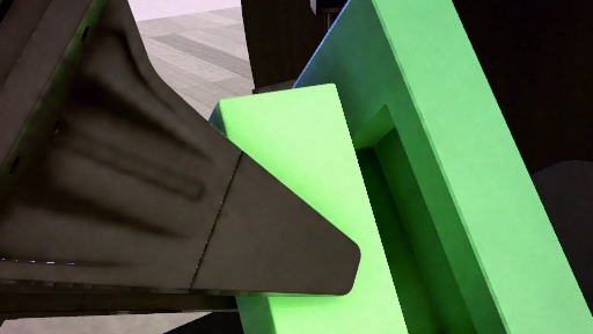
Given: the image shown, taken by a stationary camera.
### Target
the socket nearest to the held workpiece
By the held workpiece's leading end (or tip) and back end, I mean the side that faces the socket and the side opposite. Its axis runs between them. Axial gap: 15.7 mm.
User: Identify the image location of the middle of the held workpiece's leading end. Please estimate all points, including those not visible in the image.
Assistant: (347,217)
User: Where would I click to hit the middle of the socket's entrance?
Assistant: (402,244)
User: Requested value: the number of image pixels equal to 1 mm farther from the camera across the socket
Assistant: 2.0
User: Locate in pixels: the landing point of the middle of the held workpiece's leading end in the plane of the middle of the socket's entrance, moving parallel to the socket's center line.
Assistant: (401,203)
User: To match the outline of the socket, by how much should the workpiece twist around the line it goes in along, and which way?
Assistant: Anticlockwise, 5°.
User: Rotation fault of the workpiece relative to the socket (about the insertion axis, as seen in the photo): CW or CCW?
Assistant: CW
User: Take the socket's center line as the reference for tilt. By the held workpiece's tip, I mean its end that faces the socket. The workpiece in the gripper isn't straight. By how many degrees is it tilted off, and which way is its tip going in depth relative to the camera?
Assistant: 2°, tip toward the camera
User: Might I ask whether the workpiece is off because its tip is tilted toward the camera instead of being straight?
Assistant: Yes
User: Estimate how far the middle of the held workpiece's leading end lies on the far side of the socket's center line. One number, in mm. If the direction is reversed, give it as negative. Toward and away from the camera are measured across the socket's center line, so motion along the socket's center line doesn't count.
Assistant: -5
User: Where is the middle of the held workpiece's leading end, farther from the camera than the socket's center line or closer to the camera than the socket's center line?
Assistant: closer
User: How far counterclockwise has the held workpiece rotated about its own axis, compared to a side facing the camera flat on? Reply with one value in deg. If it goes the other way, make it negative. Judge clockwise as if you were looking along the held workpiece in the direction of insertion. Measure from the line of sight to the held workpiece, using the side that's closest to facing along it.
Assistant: 6
